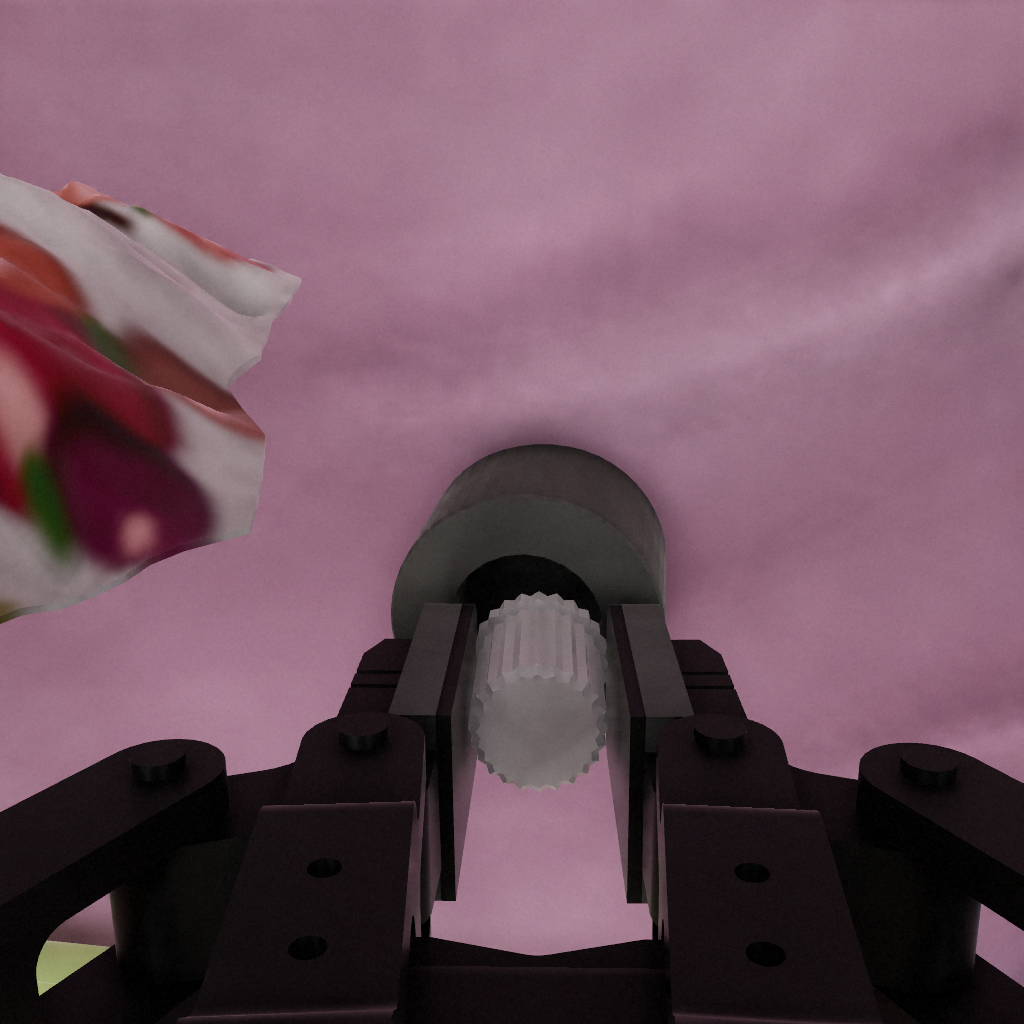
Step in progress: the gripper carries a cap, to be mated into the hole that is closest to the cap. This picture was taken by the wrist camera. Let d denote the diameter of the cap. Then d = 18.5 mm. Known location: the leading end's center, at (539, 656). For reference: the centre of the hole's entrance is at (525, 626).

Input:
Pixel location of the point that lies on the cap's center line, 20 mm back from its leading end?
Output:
(538, 719)
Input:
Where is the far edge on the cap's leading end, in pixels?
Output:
(523, 717)
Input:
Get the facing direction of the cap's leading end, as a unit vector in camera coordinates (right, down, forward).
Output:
[0.03, -0.26, 0.96]
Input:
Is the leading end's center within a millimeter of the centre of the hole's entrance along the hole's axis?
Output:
No
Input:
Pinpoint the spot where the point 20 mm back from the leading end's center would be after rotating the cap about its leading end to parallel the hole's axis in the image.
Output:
(521, 730)
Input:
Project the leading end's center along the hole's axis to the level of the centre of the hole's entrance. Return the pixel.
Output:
(543, 641)
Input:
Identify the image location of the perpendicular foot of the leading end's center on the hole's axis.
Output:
(521, 641)
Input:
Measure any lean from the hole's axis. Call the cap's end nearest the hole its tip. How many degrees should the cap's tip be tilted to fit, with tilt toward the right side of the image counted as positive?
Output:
5°
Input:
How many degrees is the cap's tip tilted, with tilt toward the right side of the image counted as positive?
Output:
-5°
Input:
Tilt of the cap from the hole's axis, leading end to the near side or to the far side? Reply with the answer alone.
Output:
Far side
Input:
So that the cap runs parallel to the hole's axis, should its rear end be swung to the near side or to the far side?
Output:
Far side
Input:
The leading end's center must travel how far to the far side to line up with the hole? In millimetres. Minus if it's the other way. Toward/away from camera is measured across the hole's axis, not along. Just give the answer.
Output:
-1
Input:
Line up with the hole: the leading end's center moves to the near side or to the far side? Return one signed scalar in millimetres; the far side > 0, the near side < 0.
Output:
-1
